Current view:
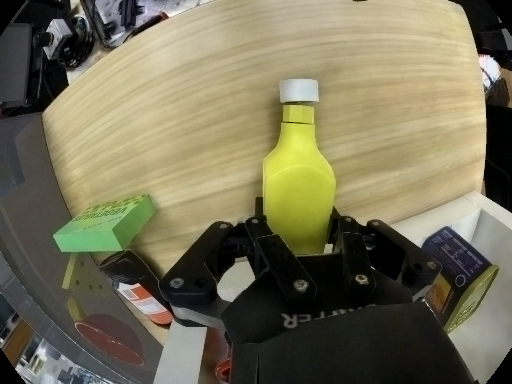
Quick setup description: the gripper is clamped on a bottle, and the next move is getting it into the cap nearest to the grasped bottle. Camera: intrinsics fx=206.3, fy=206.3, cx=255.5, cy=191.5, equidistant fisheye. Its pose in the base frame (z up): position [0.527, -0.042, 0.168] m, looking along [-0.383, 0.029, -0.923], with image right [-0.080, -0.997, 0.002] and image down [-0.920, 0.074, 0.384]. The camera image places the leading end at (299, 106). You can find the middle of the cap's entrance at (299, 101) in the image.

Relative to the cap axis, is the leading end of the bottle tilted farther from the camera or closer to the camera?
Farther
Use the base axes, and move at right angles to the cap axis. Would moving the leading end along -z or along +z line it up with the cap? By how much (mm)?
Hard to tell from this view: probably between 14.0 mm -z and 1.0 mm +z. I'd look again from closer, or from another side.
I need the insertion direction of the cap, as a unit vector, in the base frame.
[1.00, 0.00, 0.00]
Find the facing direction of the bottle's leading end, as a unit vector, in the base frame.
[0.99, -0.10, -0.05]
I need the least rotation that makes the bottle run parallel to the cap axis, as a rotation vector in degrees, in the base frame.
[0, -3, 6]
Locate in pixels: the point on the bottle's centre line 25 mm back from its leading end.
(297, 141)
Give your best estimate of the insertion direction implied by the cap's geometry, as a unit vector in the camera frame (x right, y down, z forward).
[-0.08, -0.92, -0.38]
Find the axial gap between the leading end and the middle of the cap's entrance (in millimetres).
3.4
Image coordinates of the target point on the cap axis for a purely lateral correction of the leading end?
(299, 106)
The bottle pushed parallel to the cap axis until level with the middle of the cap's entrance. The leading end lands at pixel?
(298, 101)
